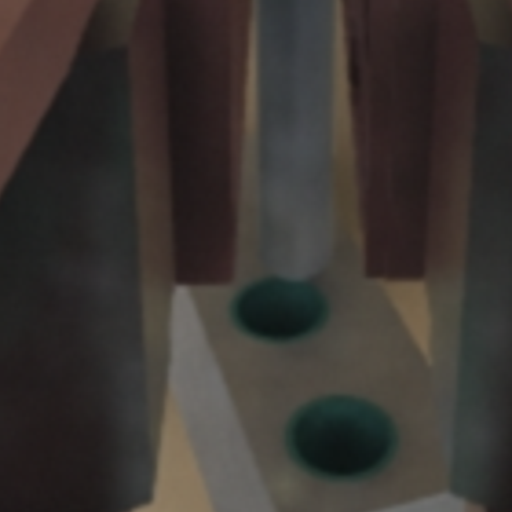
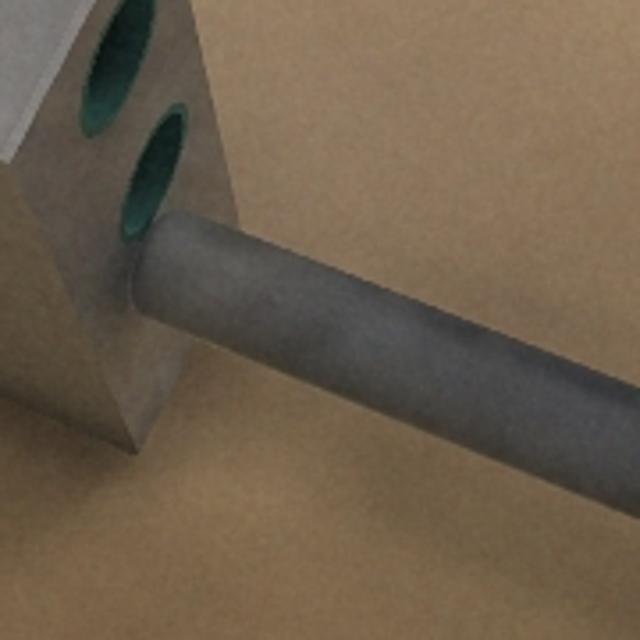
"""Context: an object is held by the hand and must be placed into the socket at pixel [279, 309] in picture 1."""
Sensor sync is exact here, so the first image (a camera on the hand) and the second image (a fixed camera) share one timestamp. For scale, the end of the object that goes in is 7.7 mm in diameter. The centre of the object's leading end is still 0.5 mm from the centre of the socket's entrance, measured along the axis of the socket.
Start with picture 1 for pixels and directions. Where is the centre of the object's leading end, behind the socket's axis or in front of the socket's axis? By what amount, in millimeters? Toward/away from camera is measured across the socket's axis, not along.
behind, 6.8 mm
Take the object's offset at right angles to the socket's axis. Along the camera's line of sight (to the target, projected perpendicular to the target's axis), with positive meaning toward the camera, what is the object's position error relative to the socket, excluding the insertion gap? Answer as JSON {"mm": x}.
{"mm": -6.8}
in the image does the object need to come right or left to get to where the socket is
left
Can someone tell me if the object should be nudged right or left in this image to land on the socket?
It should be nudged left.
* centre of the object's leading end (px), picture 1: (295, 261)
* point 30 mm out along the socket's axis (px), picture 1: (282, 41)
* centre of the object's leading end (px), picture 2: (147, 256)
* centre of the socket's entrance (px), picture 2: (154, 173)
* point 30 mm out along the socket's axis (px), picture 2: (598, 349)
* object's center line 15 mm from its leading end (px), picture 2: (356, 340)
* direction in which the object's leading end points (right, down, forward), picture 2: [-0.86, -0.37, 0.34]
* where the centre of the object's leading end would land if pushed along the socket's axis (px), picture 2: (140, 253)
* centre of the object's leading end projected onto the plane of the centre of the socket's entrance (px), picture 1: (295, 265)
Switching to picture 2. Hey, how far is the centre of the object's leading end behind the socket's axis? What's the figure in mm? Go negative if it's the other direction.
4.5
